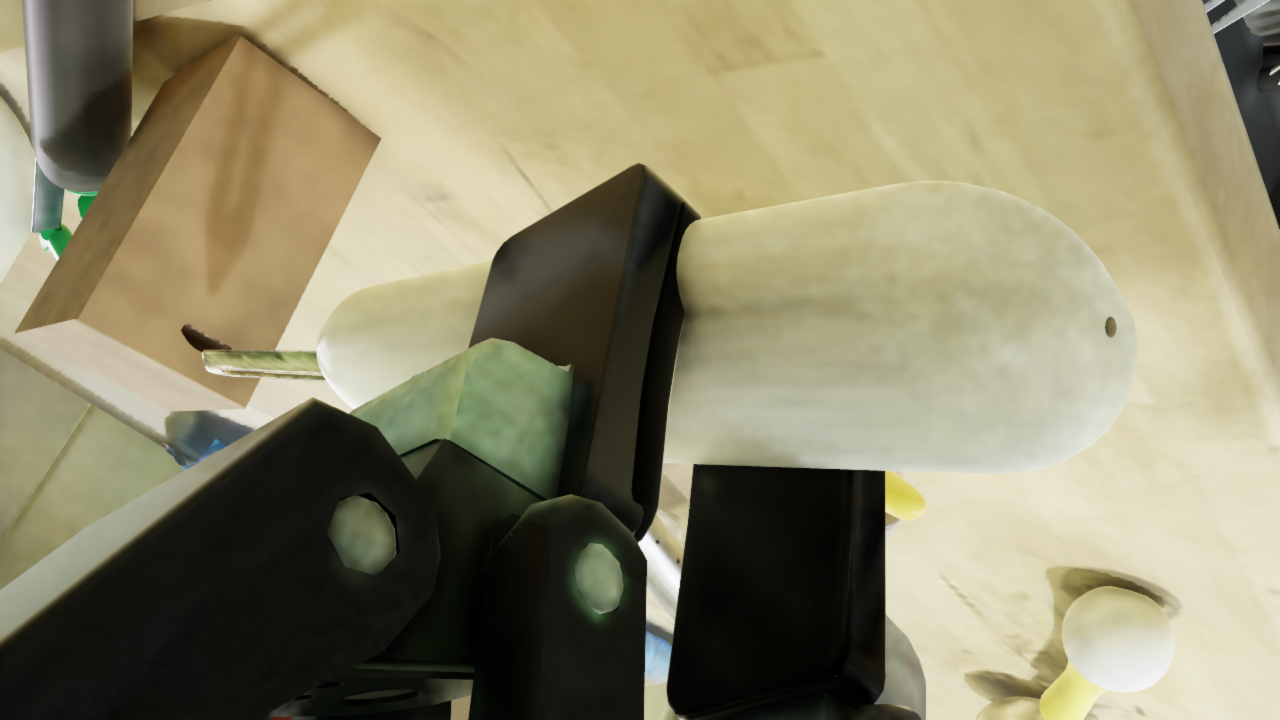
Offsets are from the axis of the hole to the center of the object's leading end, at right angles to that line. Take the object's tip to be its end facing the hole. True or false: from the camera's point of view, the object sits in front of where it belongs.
True

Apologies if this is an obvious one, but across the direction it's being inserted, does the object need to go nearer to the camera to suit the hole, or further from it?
further

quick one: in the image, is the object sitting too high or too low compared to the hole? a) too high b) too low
b

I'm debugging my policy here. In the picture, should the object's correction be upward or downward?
Upward
